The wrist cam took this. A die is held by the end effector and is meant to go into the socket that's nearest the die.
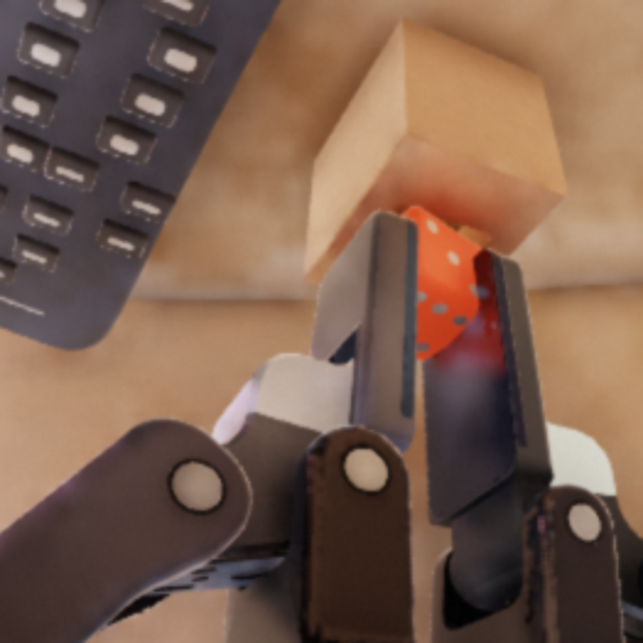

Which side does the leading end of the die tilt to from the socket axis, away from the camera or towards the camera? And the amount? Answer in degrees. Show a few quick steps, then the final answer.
If it were straight, the die would be seen about 50° from end-on
It's seen about 45° from end-on
Its tail end leans 50 - 45 = 5° towards the camera, so its leading end points away from the camera
=> 5° away
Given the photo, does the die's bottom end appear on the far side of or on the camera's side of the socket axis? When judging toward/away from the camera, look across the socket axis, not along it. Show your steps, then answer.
Leading end at [417, 249], socket at [419, 252]
Gap along the axis ≈ 1.2 mm
Pushed straight in, it lands at [417, 244]
Its miss has a component of 7.9 px towards the camera
Scale that way ≈ 3.96 px/mm
Offset = 7.9 / 3.96 = 2.0 mm
=> Camera's side
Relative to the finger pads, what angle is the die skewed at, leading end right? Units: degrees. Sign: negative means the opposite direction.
0
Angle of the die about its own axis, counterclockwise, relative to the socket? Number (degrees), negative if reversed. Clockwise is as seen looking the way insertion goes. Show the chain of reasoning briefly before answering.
Across its leading end, its midline runs from [381, 227] to [451, 270]
Matched to the socket, that would run from [374, 234] to [458, 264]
So it's rolled about 14° clockwise
=> -14
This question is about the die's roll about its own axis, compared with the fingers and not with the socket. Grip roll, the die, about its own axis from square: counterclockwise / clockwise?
Clockwise
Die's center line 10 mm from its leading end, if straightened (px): [419, 299]
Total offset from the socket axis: 2.0 mm
